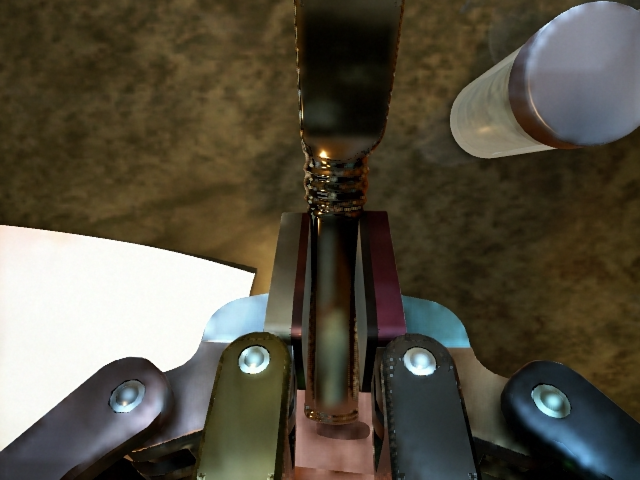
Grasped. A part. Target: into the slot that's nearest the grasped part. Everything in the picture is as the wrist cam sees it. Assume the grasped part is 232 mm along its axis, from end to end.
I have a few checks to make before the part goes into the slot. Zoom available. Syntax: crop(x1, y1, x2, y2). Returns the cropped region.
crop(210, 230, 460, 480)
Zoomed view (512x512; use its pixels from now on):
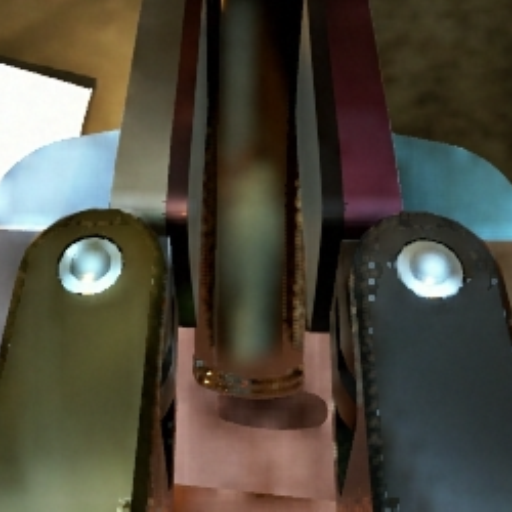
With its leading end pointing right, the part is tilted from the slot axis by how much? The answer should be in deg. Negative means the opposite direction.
-1
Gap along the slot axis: 0.011 m
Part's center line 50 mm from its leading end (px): (250, 212)
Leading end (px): (248, 380)
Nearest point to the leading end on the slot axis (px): (271, 370)
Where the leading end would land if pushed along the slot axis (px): (248, 417)
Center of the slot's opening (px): (271, 407)
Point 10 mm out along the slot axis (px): (271, 372)
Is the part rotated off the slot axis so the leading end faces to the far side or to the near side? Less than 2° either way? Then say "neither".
Far side
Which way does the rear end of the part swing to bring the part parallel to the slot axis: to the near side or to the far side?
Far side
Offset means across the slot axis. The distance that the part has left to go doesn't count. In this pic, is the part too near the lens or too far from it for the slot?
Too near
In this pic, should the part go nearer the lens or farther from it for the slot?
Farther
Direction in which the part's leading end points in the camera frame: [0.01, 0.79, 0.61]
